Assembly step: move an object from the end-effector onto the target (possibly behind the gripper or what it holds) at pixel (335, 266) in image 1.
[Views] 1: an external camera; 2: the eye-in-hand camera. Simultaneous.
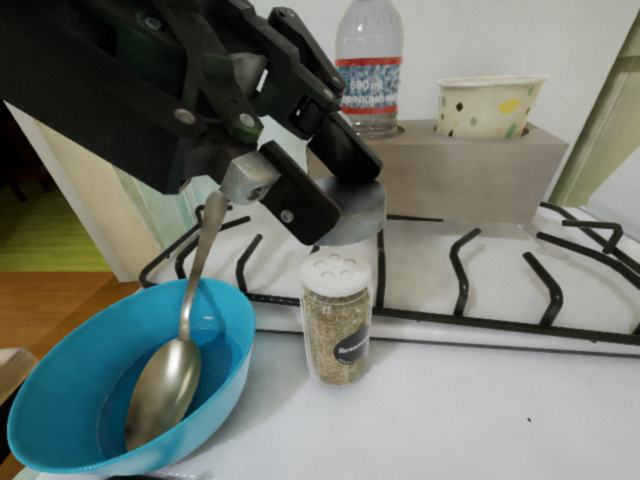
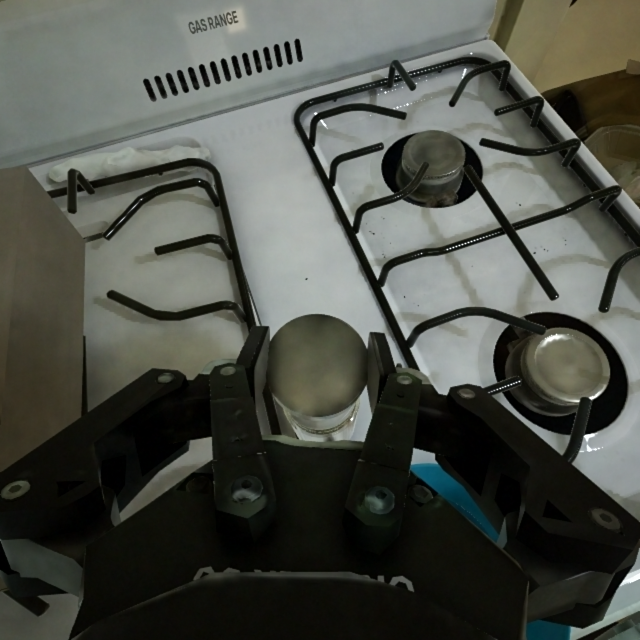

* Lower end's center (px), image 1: (338, 219)
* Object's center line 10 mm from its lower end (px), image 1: (336, 200)
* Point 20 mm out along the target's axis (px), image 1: (335, 235)
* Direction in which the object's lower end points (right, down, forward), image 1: [0.13, 0.81, 0.57]
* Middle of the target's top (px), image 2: (319, 390)
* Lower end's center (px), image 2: (316, 370)
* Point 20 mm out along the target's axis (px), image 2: (317, 379)
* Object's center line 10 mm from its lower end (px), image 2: (317, 364)
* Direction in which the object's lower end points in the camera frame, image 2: [-0.04, 0.35, 0.93]
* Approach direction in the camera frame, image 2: [0.04, 0.41, 0.91]
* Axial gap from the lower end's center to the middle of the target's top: 29.3 mm
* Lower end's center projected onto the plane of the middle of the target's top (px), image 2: (319, 387)
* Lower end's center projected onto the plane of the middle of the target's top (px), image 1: (338, 266)
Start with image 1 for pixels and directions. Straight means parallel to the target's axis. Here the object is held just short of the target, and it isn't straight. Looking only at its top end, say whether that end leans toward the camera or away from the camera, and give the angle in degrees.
Toward the camera, 3°
